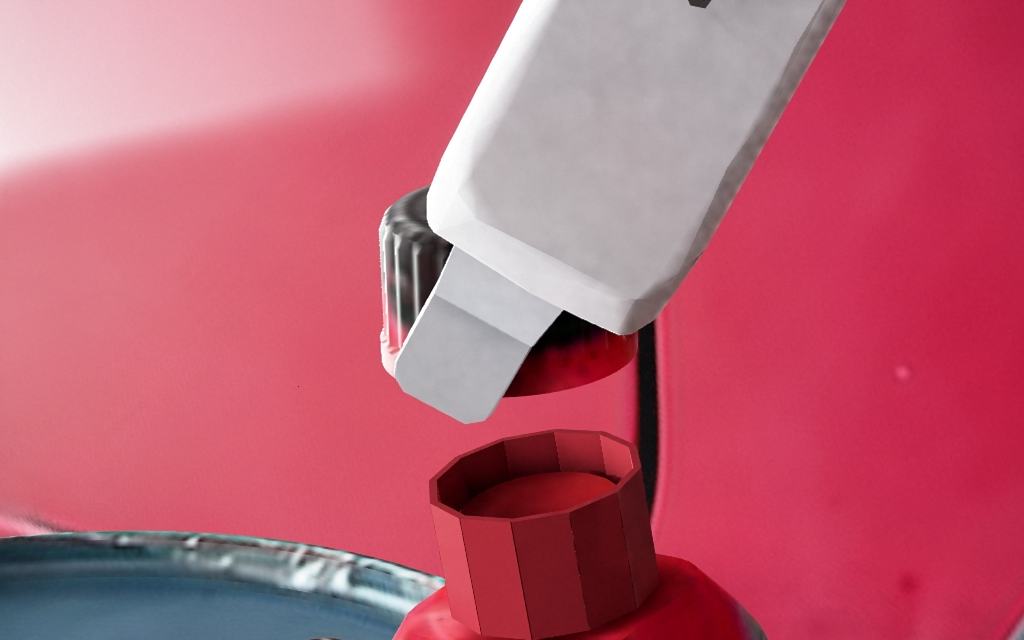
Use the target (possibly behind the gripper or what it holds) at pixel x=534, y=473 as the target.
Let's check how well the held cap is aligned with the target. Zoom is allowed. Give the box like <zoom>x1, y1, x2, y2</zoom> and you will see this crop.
<zoom>280, 140, 760, 620</zoom>
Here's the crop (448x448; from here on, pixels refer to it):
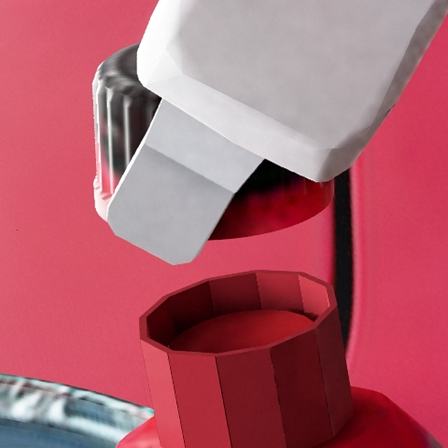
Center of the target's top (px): (237, 311)
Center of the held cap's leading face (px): (214, 196)
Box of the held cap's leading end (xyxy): [95, 156, 333, 240]
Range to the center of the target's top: 47.6 cm
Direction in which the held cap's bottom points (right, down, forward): [0.06, 0.94, 0.34]
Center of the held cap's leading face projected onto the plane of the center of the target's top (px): (234, 308)
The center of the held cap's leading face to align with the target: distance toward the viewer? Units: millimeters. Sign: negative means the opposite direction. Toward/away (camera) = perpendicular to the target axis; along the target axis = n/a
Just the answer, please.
2
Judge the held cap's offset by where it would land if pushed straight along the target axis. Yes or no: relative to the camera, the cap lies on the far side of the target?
Yes
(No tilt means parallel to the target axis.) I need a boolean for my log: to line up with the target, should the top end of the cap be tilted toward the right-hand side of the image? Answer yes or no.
no
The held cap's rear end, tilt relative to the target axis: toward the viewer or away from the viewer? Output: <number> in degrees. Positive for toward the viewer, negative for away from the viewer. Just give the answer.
-0.1
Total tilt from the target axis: 6.2°
